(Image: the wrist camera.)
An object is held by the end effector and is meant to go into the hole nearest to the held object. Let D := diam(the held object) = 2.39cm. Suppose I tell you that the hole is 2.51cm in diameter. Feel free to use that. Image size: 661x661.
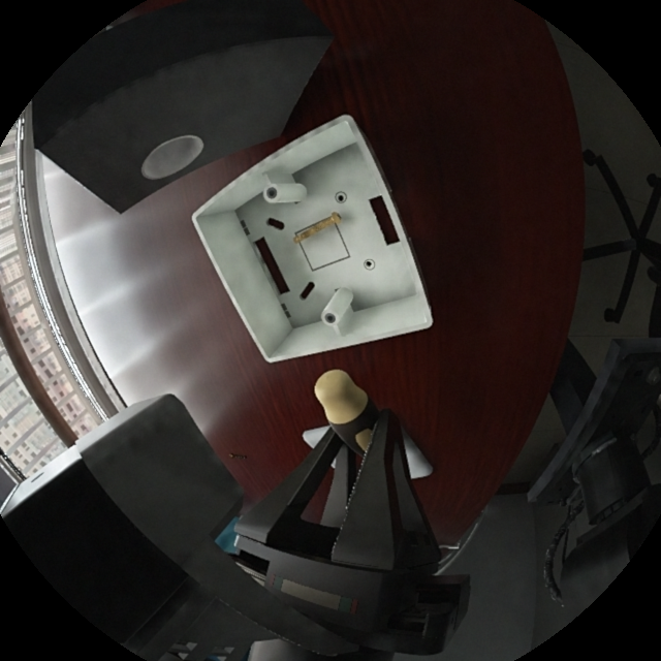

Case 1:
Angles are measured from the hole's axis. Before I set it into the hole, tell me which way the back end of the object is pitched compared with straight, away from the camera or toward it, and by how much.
Away from the camera by 3°
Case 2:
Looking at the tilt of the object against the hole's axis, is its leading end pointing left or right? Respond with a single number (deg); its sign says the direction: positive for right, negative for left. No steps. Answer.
-4
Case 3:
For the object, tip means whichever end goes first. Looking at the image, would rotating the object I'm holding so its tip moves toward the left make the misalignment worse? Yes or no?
Yes
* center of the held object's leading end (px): (326, 377)
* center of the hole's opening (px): (172, 158)
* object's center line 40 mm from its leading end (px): (364, 430)
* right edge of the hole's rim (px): (200, 142)
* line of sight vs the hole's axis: 59°
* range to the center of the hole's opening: 11.8 cm
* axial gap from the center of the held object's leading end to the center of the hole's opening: 113.2 mm
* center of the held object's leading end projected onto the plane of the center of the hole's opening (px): (198, 142)
